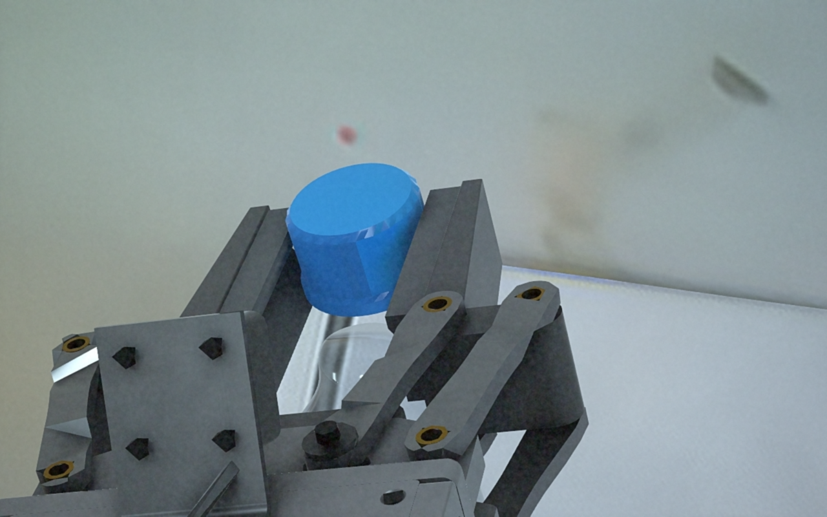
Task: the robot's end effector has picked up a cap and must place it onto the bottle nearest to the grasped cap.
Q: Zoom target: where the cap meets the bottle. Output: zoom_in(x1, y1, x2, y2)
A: zoom_in(240, 160, 540, 460)
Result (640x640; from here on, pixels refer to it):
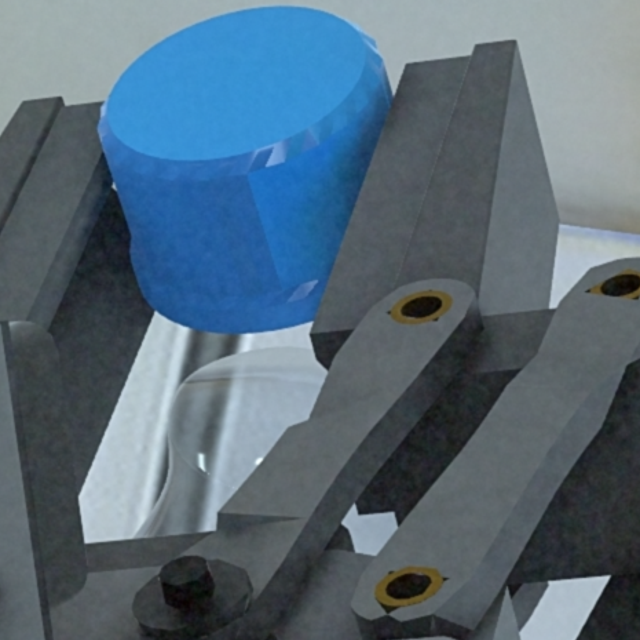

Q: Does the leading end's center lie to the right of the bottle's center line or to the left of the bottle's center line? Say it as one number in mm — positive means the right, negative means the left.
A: -0.4

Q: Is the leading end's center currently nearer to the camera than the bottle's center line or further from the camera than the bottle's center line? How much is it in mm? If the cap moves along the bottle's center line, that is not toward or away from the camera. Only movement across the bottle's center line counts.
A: nearer, 0.5 mm

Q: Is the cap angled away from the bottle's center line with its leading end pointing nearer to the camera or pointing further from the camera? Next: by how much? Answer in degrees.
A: nearer, 1 degree

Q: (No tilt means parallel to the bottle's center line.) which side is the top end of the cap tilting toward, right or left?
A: left

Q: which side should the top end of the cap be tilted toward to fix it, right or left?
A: right

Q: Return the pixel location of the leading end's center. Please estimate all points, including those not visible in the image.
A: x=284, y=240

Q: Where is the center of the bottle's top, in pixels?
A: x=285, y=418

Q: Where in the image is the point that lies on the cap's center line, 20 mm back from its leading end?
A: x=237, y=88

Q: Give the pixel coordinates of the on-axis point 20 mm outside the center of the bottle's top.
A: x=287, y=273

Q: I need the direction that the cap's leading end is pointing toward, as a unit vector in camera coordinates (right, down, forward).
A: [0.24, 0.80, 0.55]

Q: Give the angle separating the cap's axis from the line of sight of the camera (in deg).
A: 56 degrees

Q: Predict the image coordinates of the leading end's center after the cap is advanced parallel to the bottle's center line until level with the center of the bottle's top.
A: x=282, y=421

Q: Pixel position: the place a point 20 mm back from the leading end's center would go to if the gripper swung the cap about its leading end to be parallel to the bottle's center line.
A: x=286, y=86
